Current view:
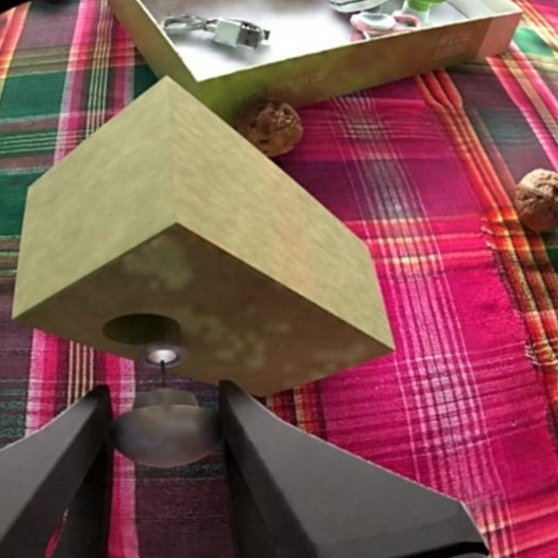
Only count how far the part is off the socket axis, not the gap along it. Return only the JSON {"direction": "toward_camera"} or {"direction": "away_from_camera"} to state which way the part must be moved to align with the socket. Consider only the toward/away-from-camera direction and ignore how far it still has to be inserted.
{"direction": "toward_camera"}
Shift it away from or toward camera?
Toward
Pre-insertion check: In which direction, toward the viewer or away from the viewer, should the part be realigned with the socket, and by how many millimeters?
Toward the viewer, 6.2 mm
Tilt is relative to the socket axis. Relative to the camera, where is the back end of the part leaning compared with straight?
Toward the camera
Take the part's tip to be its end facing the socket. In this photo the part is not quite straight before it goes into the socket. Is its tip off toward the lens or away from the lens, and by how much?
Away from the lens, 4.7°
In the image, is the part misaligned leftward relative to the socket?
No
